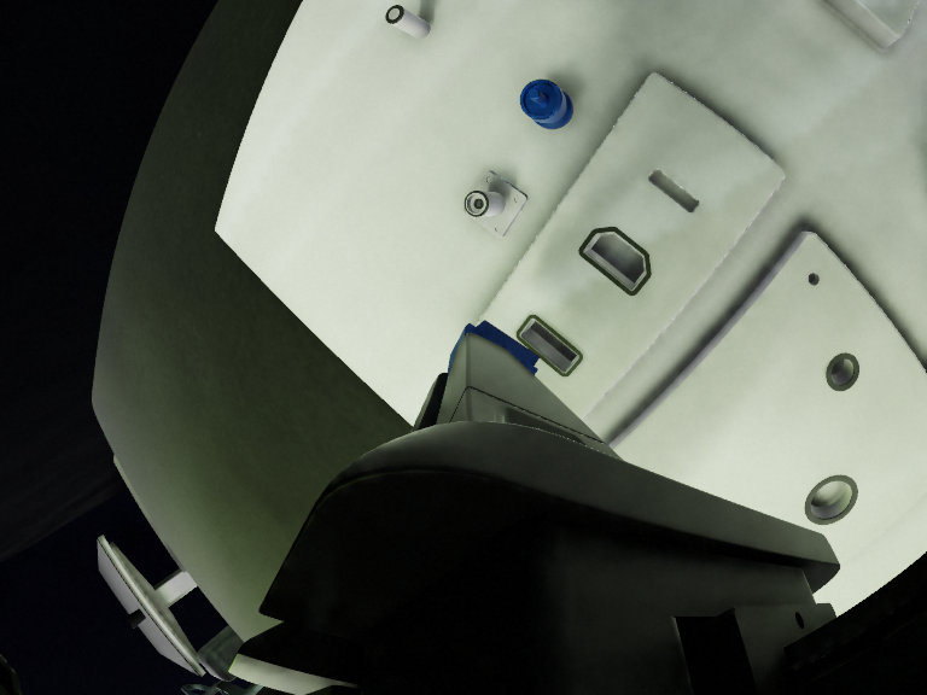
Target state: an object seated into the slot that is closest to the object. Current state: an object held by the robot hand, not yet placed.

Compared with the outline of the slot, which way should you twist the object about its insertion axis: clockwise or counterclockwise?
Twist it clockwise.
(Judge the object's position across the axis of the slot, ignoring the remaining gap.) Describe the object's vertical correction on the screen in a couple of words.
Move it down
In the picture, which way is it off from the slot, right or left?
left
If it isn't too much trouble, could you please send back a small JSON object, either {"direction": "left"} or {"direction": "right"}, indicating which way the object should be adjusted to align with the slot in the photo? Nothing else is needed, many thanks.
{"direction": "right"}
